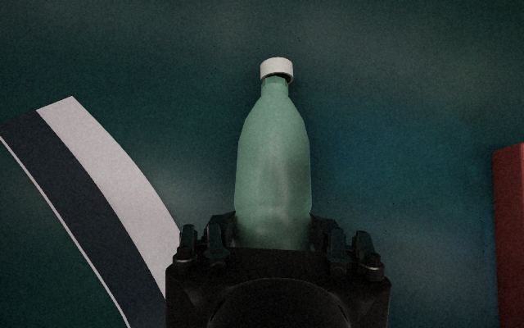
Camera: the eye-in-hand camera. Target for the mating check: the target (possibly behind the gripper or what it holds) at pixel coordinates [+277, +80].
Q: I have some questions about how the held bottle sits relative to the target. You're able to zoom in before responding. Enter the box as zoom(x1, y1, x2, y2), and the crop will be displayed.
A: zoom(230, 40, 350, 160)
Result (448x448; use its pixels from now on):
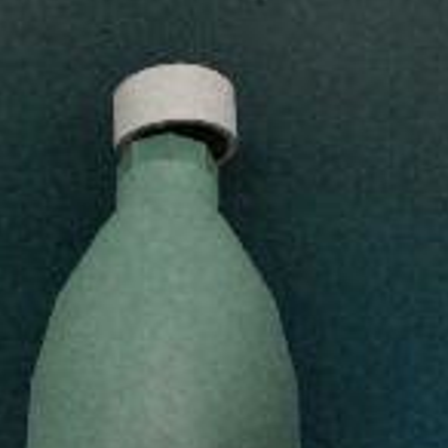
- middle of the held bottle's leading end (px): (167, 166)
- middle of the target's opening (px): (176, 149)
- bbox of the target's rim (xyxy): [123, 123, 229, 172]
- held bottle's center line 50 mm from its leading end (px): (164, 340)
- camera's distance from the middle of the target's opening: 28.9 cm
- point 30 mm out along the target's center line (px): (181, 262)
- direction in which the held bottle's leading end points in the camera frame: [0.03, -0.91, 0.41]
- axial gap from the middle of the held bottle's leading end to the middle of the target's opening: 0.4 cm
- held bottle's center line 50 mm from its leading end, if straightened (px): (176, 359)
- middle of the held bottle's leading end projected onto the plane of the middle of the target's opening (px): (166, 151)
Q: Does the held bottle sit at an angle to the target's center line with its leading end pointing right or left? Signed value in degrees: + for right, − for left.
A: 3
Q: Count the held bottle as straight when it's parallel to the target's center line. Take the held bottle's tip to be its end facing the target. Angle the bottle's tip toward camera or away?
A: toward
